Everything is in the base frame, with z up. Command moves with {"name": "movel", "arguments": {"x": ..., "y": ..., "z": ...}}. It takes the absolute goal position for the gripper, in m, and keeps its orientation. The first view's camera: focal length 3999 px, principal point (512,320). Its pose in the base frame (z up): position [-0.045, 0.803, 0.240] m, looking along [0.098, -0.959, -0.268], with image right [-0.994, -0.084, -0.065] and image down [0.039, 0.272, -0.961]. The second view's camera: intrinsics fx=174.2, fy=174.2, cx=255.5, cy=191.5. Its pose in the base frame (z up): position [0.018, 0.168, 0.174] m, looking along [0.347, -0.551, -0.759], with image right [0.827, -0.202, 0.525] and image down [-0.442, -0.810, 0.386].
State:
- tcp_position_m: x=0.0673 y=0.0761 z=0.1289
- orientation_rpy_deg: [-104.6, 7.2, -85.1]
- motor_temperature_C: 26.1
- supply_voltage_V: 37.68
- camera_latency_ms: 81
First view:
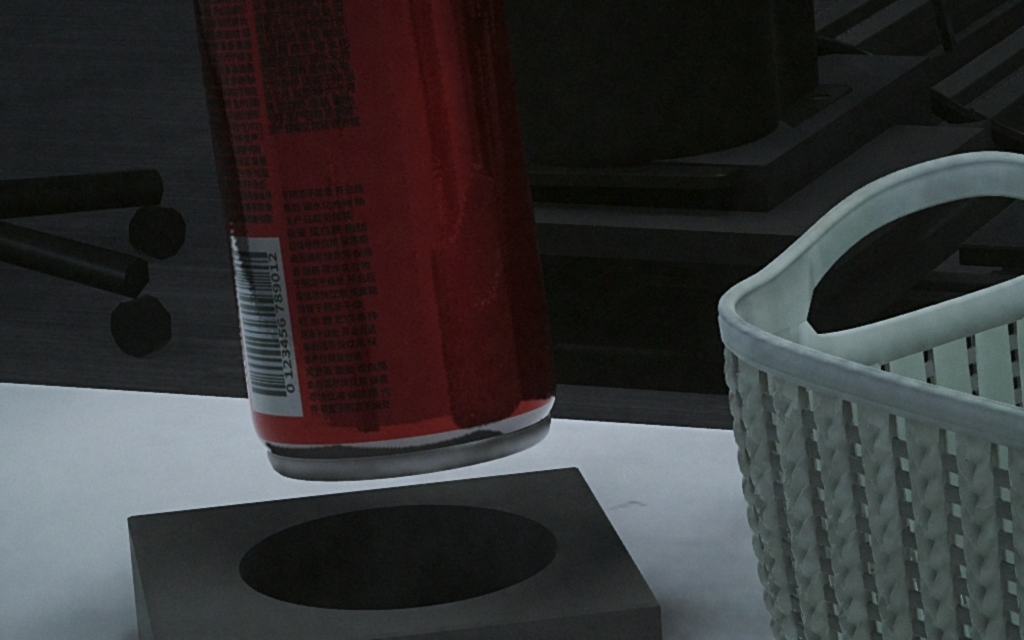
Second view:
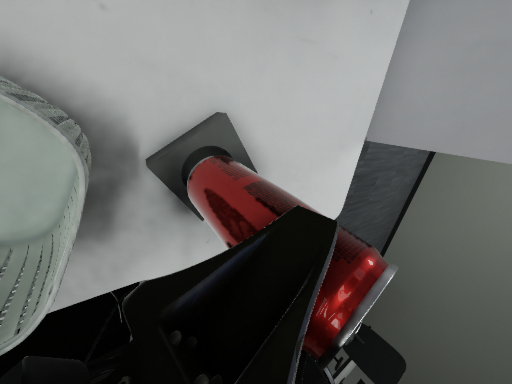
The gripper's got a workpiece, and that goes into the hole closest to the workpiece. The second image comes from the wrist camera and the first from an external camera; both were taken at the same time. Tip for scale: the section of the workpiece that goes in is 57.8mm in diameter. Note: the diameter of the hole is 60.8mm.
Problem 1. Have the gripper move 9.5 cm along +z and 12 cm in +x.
{"name": "movel", "arguments": {"x": 0.1873, "y": 0.0761, "z": 0.2239}}
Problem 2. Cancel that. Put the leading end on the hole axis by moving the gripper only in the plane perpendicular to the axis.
{"name": "movel", "arguments": {"x": 0.0714, "y": 0.0749, "z": 0.1289}}
